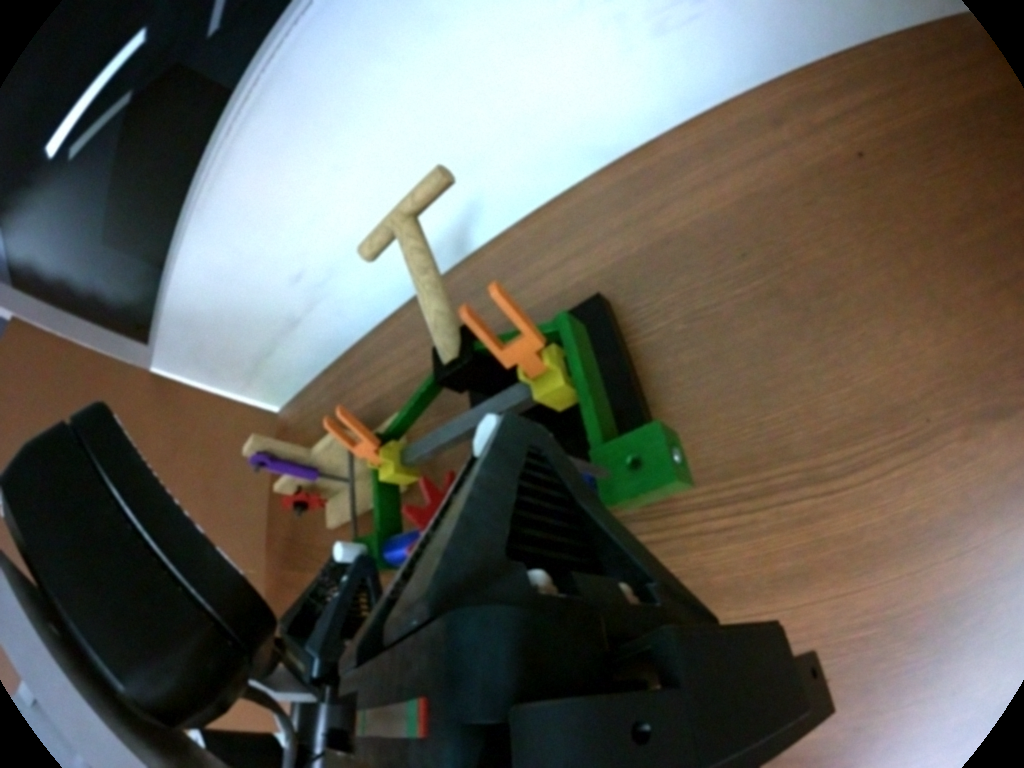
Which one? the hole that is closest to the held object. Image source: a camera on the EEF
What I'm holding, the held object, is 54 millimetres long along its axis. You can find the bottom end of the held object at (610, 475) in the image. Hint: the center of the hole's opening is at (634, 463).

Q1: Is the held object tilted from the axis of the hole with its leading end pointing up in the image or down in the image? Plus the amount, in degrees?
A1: 0°
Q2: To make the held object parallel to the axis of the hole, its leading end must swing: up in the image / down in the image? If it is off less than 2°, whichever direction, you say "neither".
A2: neither
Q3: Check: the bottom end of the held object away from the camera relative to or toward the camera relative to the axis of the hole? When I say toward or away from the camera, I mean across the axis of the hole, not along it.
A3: toward
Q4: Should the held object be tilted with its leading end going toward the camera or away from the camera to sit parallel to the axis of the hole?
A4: away
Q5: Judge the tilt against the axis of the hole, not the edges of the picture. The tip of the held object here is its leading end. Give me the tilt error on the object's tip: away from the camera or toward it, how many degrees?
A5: Toward the camera, 20°
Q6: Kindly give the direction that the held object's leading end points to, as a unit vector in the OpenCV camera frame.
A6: [0.84, 0.34, 0.42]
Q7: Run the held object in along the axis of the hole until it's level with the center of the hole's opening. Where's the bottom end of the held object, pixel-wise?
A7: (633, 480)
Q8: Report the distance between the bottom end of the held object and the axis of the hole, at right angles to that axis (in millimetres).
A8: 8 mm
